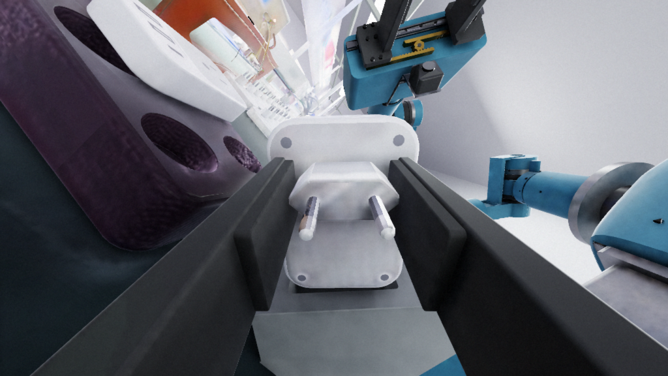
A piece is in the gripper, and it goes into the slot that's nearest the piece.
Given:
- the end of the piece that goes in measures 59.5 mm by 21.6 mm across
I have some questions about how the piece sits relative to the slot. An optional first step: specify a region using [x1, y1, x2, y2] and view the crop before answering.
[210, 70, 510, 370]
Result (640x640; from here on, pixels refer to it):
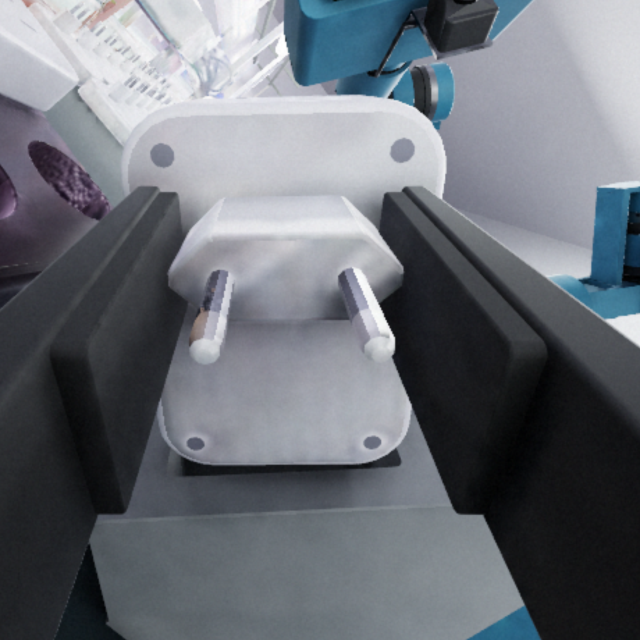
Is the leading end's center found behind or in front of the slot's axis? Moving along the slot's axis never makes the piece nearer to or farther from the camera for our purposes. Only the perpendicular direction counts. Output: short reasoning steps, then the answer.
Leading end at (282, 435), slot at (282, 436)
Gap along the axis ≈ 2.6 mm
Pushed straight in, it lands at (282, 442)
Its miss has a component of 5.7 px toward the viewer
Scale that way ≈ 2.93 px/mm
Offset = 5.7 / 2.93 = 1.9 mm
Answer: in front
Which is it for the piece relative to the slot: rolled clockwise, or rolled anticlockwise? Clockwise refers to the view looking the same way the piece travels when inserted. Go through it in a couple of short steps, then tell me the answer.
Across its leading end, its midline runs from (198, 435) to (367, 434)
Matched to the slot, that would run from (197, 439) to (365, 430)
So it's rolled about 4° clockwise
Answer: clockwise
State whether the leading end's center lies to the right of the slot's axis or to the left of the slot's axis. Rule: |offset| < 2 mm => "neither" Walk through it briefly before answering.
Leading end at (282, 435), slot at (282, 436)
Gap along the axis ≈ 2.6 mm
Pushed straight in, it lands at (282, 442)
Its miss has a component of 0.3 px to the right
Scale that way ≈ 3.66 px/mm
Offset = 0.3 / 3.66 = 0.1 mm
Answer: neither
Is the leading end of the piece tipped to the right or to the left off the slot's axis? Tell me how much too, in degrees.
right, 1 deg
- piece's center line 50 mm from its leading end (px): (281, 265)
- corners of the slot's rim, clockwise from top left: (177, 410), (377, 403), (404, 466), (165, 477)
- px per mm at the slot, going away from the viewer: 2.9
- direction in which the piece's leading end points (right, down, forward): [0.02, 0.92, 0.38]
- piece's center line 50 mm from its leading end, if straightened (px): (286, 266)
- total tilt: 1 deg
